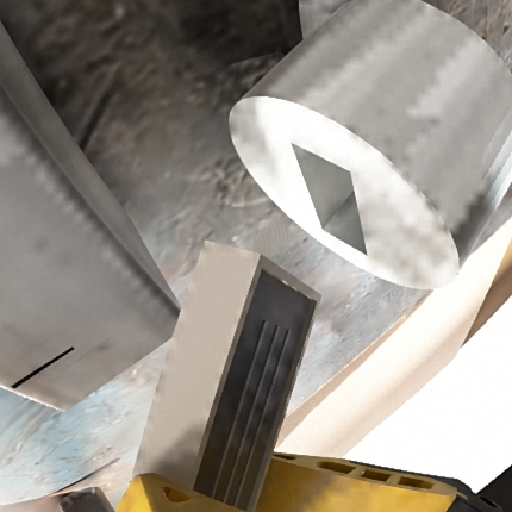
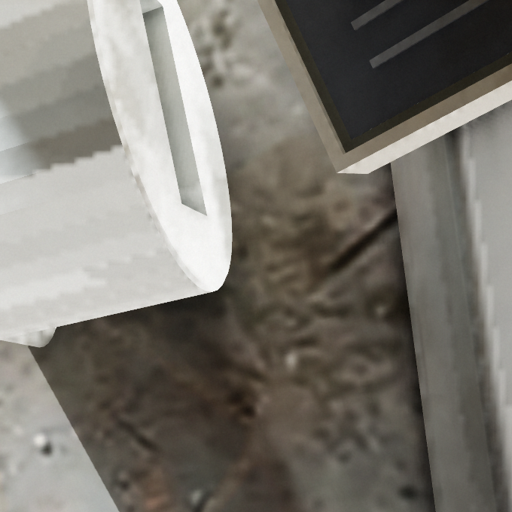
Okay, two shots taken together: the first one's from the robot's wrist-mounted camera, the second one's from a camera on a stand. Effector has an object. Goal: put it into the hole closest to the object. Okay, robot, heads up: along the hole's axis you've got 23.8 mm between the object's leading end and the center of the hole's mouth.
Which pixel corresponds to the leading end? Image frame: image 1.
(271, 271)
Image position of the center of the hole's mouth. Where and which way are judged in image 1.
(333, 206)
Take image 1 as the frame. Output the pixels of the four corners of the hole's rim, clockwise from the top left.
(290, 142), (350, 171), (367, 256), (322, 229)
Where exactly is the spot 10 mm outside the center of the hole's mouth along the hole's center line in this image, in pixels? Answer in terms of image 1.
(310, 235)
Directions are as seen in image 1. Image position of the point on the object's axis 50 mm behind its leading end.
(210, 464)
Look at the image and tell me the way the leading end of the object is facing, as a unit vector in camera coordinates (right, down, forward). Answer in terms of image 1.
[0.29, -0.92, 0.26]
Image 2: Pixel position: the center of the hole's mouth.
(171, 98)
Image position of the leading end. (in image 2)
(304, 70)
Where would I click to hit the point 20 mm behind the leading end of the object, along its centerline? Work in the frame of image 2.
(411, 3)
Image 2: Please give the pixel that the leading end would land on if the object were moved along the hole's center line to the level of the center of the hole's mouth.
(176, 111)
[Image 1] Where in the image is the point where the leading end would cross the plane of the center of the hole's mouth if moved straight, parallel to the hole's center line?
(328, 199)
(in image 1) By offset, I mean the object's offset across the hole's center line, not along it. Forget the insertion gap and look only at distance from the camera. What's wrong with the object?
Too close to the camera.
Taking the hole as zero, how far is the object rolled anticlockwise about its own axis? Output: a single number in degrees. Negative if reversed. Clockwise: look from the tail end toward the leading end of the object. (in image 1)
+3
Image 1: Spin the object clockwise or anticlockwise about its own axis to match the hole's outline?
clockwise
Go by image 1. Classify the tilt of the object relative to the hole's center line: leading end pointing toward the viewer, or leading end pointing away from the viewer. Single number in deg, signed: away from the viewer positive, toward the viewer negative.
-1
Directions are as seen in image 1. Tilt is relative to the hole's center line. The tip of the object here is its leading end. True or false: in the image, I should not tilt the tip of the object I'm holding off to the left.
True
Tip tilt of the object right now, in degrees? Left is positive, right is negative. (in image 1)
+20°
